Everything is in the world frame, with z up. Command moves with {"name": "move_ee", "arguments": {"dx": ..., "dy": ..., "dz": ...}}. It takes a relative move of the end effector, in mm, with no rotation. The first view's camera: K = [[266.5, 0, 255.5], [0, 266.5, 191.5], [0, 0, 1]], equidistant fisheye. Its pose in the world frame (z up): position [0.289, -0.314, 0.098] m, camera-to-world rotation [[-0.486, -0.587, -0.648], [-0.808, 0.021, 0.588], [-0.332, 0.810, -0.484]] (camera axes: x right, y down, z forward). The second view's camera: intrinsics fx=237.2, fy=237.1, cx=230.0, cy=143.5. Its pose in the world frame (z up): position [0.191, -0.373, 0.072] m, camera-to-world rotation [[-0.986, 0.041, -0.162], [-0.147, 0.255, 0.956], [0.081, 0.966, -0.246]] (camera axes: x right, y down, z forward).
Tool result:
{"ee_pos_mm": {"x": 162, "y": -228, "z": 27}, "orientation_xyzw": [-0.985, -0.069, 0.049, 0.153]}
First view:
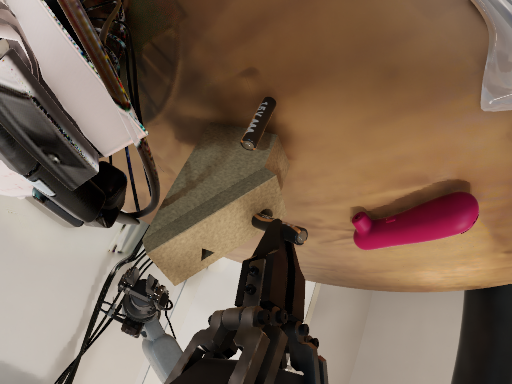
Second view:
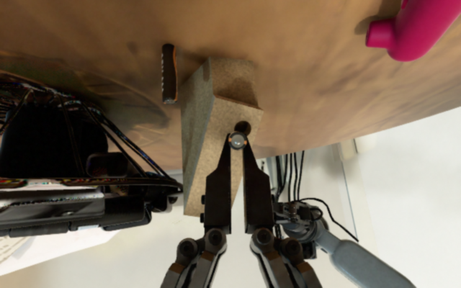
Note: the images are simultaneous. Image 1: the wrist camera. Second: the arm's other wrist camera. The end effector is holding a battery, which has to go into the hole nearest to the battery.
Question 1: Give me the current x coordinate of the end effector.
162 mm

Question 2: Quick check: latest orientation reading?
[-0.985, -0.069, 0.049, 0.153]

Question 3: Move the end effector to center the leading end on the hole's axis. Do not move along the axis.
{"name": "move_ee", "arguments": {"dx": -6, "dy": -3, "dz": -5}}
